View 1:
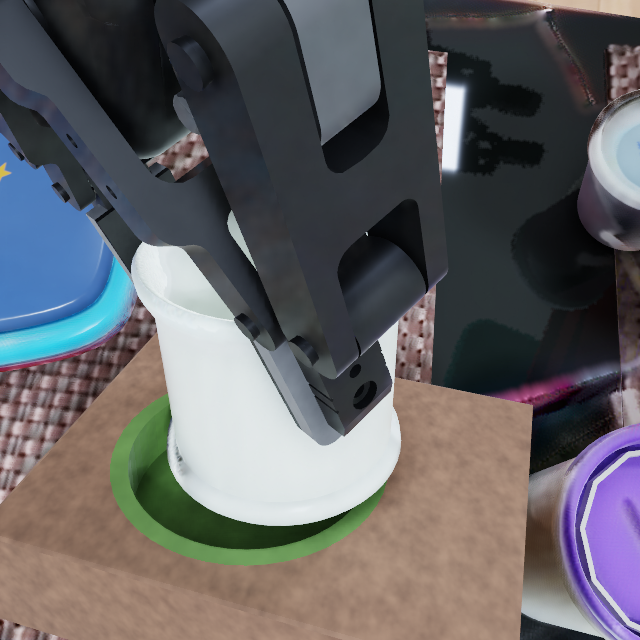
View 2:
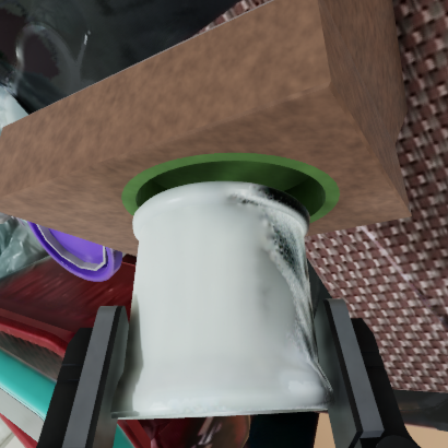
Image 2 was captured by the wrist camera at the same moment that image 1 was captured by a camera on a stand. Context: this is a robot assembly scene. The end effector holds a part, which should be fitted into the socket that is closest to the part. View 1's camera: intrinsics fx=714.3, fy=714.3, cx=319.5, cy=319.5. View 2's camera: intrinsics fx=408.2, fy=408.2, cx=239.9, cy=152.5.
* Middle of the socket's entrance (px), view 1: [251, 453]
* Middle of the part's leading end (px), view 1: [284, 438]
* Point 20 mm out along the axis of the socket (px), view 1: [250, 397]
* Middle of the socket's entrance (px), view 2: [231, 205]
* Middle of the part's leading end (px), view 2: [222, 221]
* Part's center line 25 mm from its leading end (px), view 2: [222, 289]
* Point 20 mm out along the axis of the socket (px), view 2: [231, 260]
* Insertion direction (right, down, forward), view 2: [-0.02, -0.87, 0.49]
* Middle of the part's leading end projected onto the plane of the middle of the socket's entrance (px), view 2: [222, 214]
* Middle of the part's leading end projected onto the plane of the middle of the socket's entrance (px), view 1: [284, 446]
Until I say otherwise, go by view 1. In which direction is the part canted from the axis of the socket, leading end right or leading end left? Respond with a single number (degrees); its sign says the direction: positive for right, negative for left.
+3
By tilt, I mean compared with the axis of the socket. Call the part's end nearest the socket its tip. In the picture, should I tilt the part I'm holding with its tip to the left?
Yes
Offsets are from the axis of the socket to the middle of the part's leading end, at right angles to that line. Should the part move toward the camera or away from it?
toward
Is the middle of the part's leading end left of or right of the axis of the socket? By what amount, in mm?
9 mm right
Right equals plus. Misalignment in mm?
9 mm
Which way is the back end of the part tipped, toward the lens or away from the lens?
Toward the lens
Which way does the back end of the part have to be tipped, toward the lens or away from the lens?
Away from the lens
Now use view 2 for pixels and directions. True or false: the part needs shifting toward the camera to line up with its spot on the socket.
True
